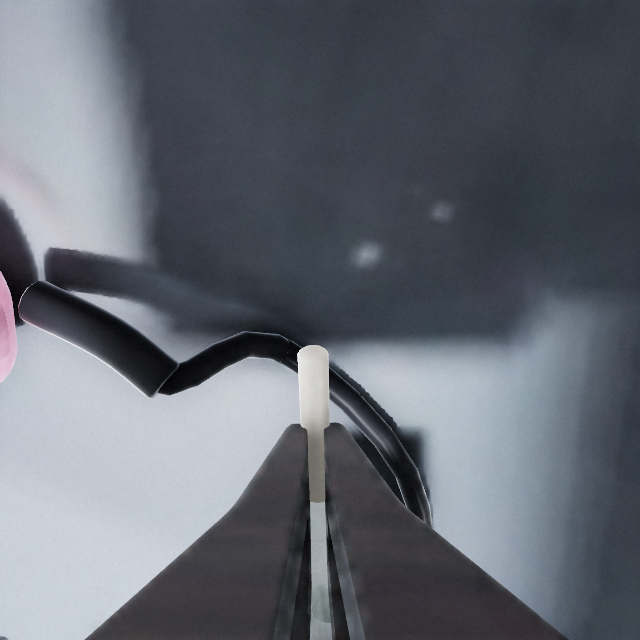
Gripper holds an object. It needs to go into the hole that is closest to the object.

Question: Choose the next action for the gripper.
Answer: Swing the object's tail end 3 degrees to the left, pivoting on its leading end. Then push it straight in.

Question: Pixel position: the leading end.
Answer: (317, 495)

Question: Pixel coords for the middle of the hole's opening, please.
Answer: (332, 601)

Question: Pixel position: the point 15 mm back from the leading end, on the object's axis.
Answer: (315, 422)

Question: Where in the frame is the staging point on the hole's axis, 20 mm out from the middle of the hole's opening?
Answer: (324, 521)

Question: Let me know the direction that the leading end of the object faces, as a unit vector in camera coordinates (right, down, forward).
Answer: [0.02, 0.88, 0.47]

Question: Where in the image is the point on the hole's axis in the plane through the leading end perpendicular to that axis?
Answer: (321, 493)

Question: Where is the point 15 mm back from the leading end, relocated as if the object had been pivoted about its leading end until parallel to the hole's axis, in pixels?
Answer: (310, 422)

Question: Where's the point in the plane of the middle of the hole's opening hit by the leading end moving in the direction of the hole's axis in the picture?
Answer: (328, 603)

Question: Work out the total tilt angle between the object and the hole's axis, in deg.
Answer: 3
